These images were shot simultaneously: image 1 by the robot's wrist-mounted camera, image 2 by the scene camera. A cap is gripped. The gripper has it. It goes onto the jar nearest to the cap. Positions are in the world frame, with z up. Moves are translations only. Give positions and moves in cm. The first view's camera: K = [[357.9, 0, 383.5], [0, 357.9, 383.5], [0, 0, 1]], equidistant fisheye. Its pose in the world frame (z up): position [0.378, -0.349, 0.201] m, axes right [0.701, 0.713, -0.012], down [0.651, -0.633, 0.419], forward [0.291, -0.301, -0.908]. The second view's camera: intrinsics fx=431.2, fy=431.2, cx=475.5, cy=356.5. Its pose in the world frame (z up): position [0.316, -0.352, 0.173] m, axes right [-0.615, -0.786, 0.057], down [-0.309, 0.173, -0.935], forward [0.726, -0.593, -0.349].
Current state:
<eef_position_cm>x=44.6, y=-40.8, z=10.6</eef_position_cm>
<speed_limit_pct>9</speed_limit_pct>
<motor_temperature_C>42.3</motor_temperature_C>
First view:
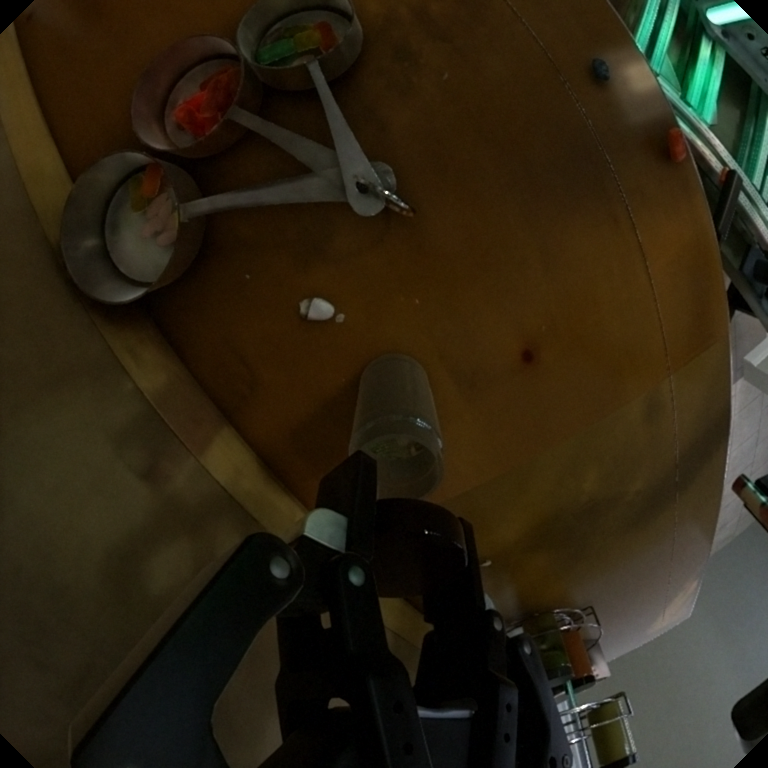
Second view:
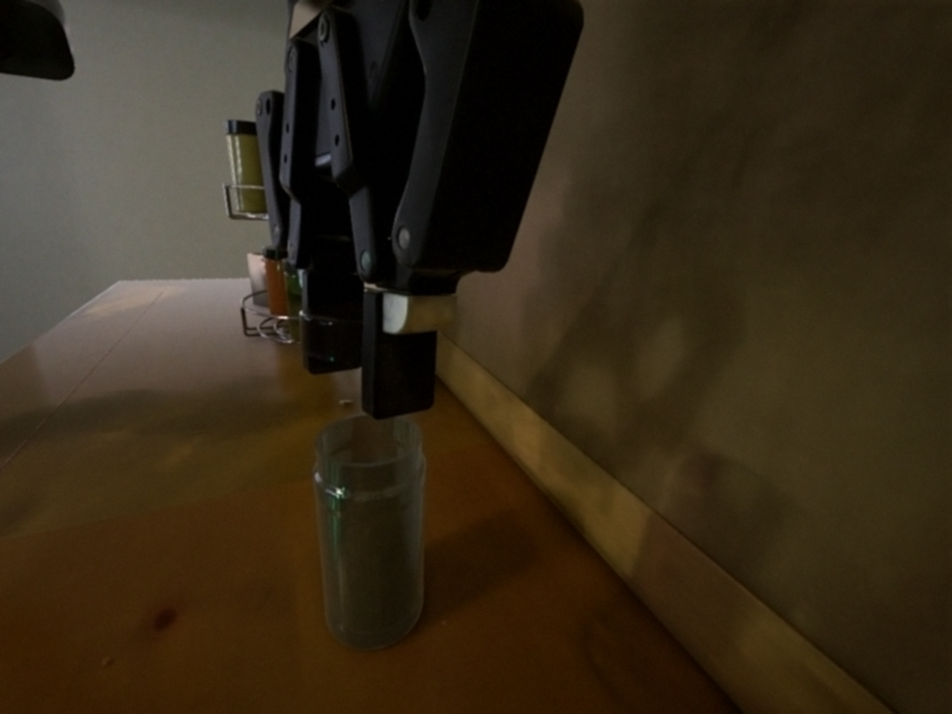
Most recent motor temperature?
42.3 C
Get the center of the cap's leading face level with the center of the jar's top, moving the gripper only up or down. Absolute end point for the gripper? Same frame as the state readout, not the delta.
x=44.6, y=-40.8, z=7.1
